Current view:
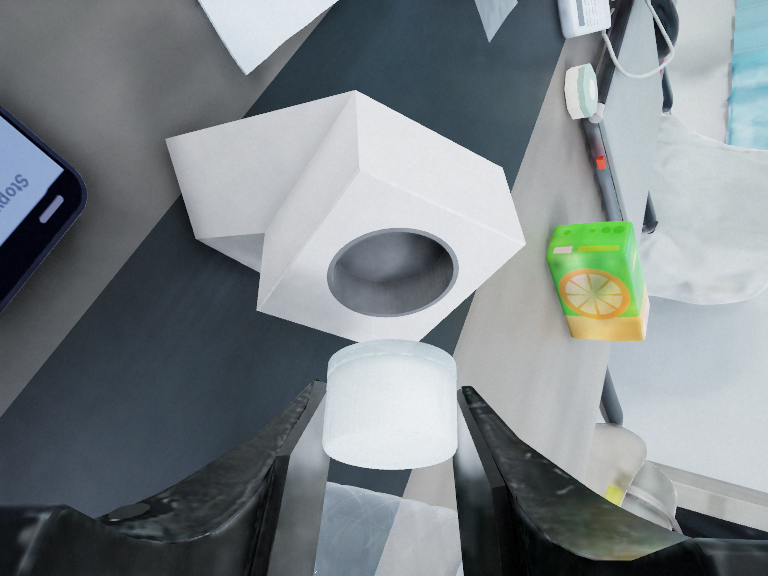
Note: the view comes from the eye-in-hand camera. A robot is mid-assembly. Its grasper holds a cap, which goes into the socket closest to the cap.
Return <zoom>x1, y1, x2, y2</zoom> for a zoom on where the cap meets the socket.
<zoom>160, 120, 540, 500</zoom>
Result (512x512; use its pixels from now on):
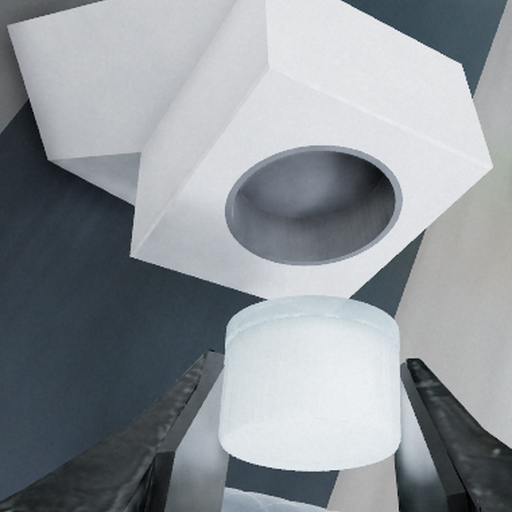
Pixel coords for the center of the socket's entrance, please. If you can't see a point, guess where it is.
(313, 210)
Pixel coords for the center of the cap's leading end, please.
(312, 335)
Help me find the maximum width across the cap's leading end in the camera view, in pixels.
173 px
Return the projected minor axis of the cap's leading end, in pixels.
73 px
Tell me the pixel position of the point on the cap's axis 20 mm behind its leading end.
(310, 443)
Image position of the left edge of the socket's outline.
(230, 217)
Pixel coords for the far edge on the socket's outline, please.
(317, 261)
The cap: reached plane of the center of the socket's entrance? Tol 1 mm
No
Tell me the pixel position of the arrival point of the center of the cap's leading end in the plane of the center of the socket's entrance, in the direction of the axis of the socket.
(304, 232)
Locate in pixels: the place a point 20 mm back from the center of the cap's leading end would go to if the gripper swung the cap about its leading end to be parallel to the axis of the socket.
(320, 436)
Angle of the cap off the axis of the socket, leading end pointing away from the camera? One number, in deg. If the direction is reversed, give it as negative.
-8
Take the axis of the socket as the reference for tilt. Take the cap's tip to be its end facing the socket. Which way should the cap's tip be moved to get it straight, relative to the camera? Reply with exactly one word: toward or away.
away
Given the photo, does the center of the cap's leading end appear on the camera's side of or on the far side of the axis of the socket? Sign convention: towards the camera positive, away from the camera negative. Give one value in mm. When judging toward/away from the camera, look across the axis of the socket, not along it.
-6.5
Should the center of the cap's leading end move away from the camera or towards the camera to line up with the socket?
Towards
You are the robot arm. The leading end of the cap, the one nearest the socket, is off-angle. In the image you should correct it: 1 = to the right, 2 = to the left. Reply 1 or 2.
2
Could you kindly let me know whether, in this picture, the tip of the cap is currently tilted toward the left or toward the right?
The tip is tilted toward the right.
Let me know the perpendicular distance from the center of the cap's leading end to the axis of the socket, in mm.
6.9 mm
